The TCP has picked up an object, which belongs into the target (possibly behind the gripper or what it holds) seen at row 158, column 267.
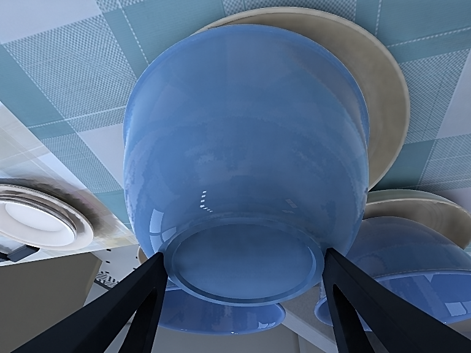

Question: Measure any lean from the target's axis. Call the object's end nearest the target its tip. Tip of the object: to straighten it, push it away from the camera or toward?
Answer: Toward
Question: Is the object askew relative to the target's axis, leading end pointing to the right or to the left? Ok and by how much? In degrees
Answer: 0°
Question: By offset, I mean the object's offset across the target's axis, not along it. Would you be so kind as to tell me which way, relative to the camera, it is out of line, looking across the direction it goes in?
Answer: Toward the camera
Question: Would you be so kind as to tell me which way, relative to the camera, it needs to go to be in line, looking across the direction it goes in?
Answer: Away from the camera
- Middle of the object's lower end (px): [243, 160]
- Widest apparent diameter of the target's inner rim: 268 px
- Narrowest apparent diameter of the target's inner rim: 212 px
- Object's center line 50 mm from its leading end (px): [243, 210]
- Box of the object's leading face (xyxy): [125, 25, 368, 234]
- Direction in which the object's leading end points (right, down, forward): [0.03, -0.62, 0.78]
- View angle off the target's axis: 41°
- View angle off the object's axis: 35°
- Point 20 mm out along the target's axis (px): [269, 176]
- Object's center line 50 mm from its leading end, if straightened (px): [243, 216]
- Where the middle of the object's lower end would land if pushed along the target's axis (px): [243, 150]
